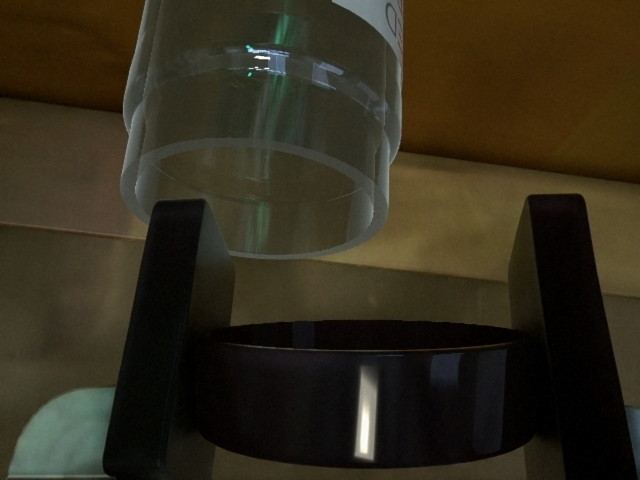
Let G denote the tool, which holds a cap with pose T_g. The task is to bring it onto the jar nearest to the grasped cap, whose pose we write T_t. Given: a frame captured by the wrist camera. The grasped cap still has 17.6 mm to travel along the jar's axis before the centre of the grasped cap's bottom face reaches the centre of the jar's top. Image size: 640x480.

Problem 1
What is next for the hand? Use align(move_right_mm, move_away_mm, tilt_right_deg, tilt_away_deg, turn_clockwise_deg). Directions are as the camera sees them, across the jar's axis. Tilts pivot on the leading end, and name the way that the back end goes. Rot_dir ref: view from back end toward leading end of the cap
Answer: align(-16.2, 1.2, -4, -21, 0)
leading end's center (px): (363, 331)
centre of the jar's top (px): (255, 209)
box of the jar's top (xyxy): [119, 137, 388, 259]
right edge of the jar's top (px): (388, 218)
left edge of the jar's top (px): (121, 199)
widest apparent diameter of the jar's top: 271 px
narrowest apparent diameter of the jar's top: 119 px
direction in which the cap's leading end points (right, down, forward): [0.00, -1.00, 0.04]
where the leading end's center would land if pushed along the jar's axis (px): (367, 213)
